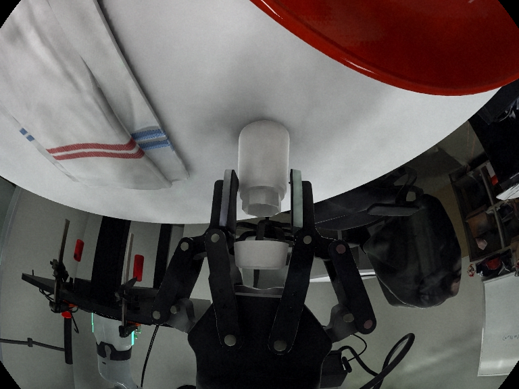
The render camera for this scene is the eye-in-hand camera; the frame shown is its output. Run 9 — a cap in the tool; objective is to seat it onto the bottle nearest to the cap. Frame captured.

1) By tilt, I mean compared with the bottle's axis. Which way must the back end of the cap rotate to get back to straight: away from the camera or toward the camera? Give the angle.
Toward the camera, 5°
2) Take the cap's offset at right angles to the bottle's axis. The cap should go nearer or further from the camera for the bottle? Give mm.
Further, 16 mm.
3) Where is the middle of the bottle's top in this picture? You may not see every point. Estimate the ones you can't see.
(261, 210)
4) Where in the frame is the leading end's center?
(261, 244)
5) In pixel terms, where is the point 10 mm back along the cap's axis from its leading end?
(260, 261)
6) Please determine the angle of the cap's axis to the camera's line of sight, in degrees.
82°
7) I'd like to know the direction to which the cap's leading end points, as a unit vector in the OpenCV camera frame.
[0.03, -0.93, 0.37]
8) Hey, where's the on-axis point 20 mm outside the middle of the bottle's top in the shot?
(260, 237)
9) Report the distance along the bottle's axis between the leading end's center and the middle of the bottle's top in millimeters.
28 mm
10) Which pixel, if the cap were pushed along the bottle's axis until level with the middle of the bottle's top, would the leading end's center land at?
(262, 201)
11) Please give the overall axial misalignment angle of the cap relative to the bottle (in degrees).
5°
